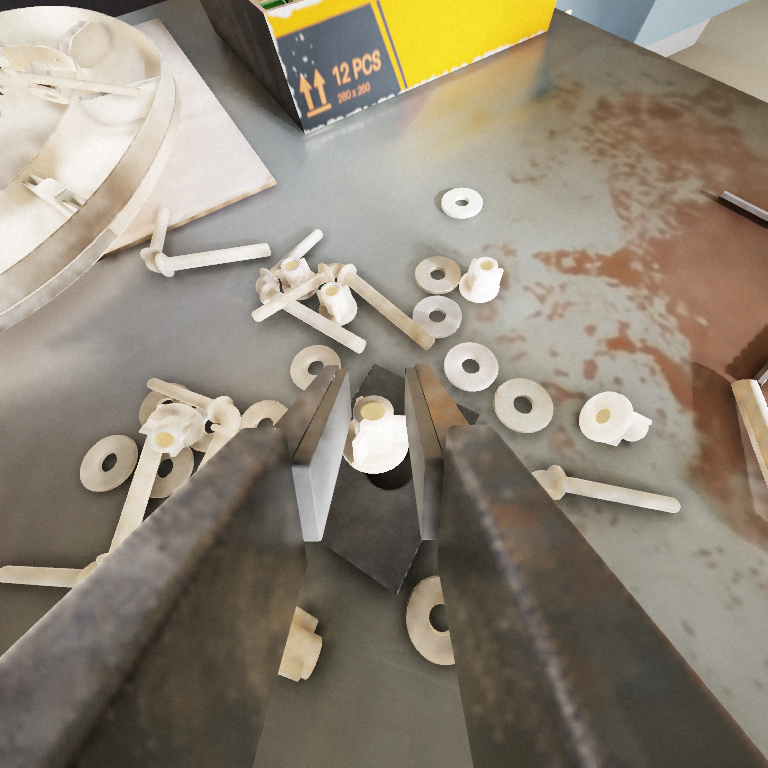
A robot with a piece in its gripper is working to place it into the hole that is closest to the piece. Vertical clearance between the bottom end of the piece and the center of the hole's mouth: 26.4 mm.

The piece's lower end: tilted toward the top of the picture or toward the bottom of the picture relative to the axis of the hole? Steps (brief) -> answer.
Lower end at (374,442)
10 mm back along its center line: (373,426)
If it were straight, that would be at (371,437)
The difference has a component of 11.4 px toward the top of the picture
At about 3.04 px/mm, that's 11.4 / 3.04 = 3.8 mm
Its back end leans asin(3.8 / 10) = 22° that way, so its lower end points toward the bottom of the picture
Answer: down
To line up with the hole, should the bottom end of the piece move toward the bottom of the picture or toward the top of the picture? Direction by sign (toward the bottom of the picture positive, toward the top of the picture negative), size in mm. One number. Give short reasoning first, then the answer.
Lower end at (374,442), hole at (388,460)
Gap along the axis ≈ 26.4 mm
Pushed straight in, it lands at (380,452)
Its miss has a component of 7.8 px toward the top of the picture
Scale that way ≈ 2.32 px/mm
Offset = 7.8 / 2.32 = 3.4 mm
Answer: 3.4
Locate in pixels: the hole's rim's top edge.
(388,432)
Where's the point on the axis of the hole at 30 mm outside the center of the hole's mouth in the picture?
(383,450)
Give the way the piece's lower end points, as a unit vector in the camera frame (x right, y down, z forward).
[0.01, 0.69, 0.72]
